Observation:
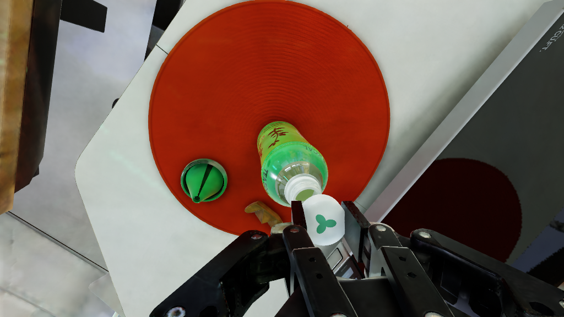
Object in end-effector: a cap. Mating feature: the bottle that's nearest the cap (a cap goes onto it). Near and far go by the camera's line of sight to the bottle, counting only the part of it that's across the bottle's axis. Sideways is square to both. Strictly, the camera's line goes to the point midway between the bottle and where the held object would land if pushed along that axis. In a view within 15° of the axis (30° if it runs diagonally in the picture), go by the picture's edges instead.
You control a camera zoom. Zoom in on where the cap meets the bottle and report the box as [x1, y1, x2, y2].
[260, 140, 370, 250]
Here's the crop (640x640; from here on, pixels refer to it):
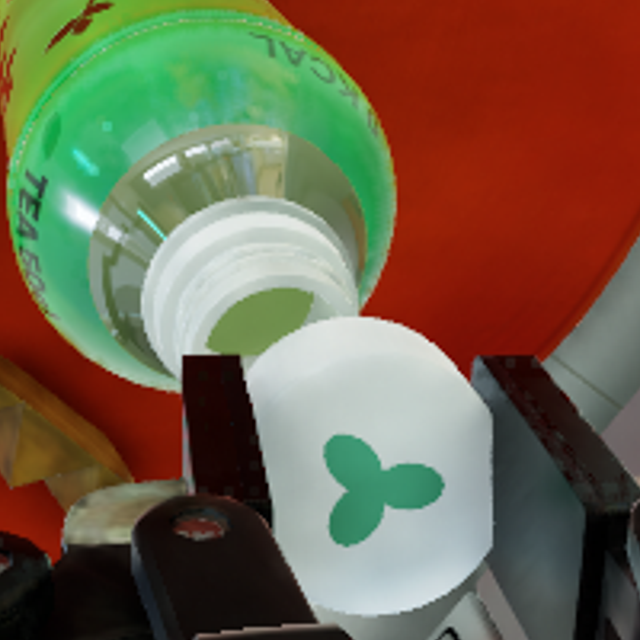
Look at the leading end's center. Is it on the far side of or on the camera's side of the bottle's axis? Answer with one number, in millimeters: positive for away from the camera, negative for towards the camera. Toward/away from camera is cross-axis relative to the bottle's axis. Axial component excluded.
-2.1
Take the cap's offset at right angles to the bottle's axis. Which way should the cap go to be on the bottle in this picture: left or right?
left
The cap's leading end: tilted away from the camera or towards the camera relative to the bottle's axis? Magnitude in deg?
13° away
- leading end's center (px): x=350, y=438
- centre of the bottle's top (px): x=277, y=357
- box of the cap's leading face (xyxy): [224, 314, 476, 558]
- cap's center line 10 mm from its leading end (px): x=365, y=467
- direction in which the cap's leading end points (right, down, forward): [-0.02, -0.11, 0.99]
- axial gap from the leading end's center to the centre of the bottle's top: 27.8 mm
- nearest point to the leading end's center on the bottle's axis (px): x=330, y=464
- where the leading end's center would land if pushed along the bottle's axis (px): x=294, y=333
